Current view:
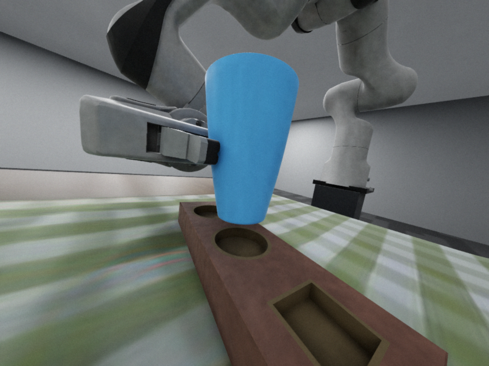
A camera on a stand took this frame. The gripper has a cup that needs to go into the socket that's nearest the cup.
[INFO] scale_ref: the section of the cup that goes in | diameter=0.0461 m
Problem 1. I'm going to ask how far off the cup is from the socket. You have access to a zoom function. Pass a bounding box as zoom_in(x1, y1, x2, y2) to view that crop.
zoom_in(90, 20, 360, 290)
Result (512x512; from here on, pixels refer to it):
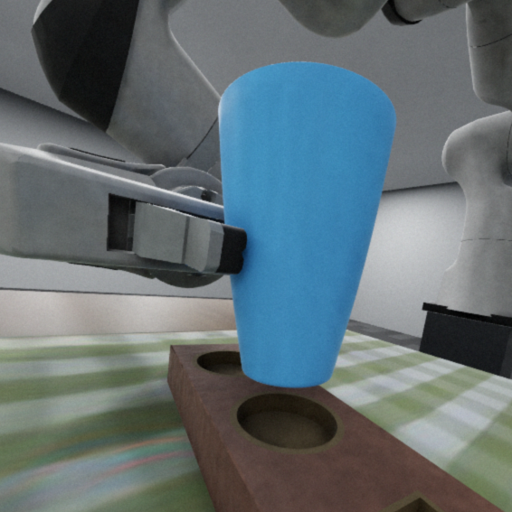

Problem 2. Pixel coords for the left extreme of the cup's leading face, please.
(243, 368)

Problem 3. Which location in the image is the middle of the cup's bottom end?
(287, 372)

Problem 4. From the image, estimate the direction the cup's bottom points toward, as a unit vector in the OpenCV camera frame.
[-0.08, 0.99, 0.08]

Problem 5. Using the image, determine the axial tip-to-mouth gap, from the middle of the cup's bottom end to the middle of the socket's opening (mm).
19 mm

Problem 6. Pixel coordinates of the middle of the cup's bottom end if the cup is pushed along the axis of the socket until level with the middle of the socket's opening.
(281, 410)

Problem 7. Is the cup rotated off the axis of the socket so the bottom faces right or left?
Right

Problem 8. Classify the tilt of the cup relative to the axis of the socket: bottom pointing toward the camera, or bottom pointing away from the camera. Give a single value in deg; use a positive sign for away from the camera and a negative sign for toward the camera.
-3

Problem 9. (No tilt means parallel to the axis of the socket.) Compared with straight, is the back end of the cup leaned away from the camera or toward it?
Away from the camera

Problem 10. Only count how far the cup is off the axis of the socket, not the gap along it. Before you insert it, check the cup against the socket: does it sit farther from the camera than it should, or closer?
Farther

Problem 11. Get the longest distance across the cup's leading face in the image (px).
90 px

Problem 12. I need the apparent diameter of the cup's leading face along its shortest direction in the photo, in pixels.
29 px

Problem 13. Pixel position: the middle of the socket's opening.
(287, 416)

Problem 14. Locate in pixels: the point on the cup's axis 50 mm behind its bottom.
(295, 267)
